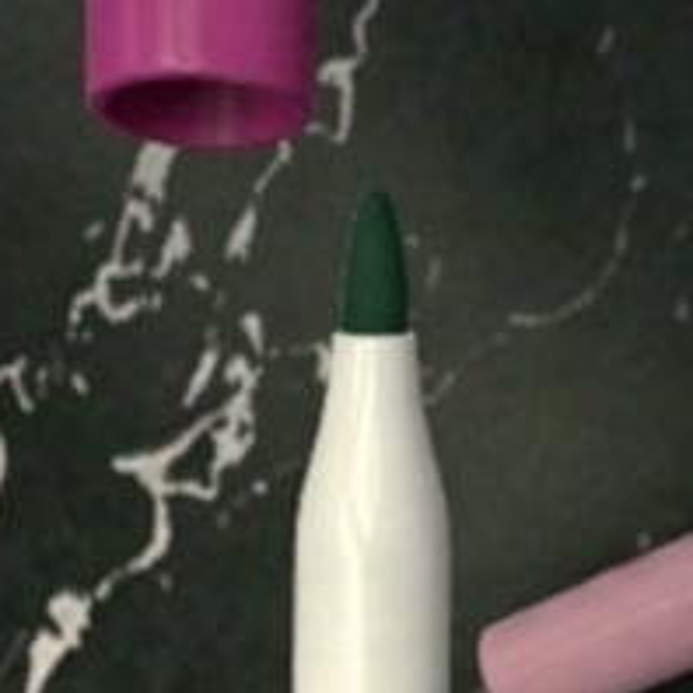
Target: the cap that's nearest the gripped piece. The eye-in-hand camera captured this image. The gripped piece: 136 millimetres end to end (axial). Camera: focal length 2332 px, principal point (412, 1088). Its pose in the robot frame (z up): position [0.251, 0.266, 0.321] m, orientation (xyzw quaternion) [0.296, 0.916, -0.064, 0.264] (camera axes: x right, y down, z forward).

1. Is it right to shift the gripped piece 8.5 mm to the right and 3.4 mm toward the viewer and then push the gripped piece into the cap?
Not yet. That move goes the wrong way. Tilt the gripped piece's tail end 19° toward the viewer, pivoting on its leading end. Shift the gripped piece 8.5 mm to the left and 3.4 mm toward the viewer. Then push it straight in.

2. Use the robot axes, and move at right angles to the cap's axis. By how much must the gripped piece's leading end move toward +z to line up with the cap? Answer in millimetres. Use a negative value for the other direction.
7.6

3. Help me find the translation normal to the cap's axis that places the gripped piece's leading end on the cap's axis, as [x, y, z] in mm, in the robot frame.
[4.0, -3.0, 7.6]

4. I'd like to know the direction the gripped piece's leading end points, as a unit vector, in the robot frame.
[-0.71, -0.64, 0.29]

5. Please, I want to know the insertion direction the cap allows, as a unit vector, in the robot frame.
[-0.62, -0.79, 0.01]
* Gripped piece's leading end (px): (375, 188)
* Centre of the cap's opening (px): (200, 113)
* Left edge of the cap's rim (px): (102, 109)
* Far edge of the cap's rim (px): (204, 145)
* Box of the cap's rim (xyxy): [102, 78, 297, 145]
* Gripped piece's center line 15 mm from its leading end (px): (373, 498)
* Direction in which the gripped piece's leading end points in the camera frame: [0.01, -0.92, -0.39]
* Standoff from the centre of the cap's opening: 2.1 mm
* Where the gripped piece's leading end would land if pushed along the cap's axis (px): (376, 143)
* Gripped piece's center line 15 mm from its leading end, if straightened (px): (370, 497)
